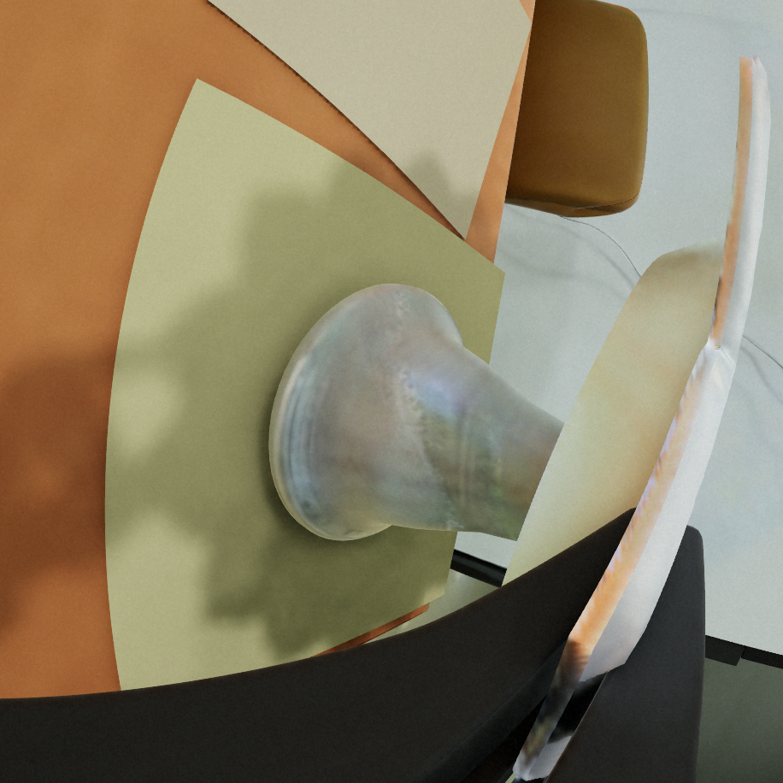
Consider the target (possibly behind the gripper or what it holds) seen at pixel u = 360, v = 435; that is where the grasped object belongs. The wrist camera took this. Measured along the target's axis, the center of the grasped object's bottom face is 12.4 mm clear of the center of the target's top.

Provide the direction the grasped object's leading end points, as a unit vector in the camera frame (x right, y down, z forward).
[-0.78, -0.32, 0.54]
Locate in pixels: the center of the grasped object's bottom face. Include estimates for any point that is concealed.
(379,416)
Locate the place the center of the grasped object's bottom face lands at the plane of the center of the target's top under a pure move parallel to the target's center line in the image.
(362,412)
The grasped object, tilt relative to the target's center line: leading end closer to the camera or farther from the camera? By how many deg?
Farther, 1°
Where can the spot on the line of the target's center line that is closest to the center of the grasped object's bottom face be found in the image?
(376,440)
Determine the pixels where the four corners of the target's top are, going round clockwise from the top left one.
(197,76), (506,272), (444,595), (127,725)
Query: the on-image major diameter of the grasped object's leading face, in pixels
263 px
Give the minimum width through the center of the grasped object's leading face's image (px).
175 px
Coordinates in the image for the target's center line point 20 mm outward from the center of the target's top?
(387,443)
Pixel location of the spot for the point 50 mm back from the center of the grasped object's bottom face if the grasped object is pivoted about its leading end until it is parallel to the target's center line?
(458,434)
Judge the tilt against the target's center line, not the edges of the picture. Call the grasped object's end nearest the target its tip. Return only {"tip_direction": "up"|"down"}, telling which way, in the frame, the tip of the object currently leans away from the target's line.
{"tip_direction": "up"}
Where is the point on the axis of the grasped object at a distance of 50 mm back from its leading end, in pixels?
(454,446)
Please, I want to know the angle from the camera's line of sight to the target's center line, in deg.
49°
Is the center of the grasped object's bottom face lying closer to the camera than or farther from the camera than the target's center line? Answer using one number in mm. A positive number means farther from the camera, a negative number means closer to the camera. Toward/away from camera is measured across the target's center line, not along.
-2.8
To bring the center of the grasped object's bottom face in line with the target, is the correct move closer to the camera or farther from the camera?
Farther
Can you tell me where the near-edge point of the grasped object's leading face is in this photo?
(276,386)
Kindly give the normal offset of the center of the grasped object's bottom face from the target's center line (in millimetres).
13.3 mm
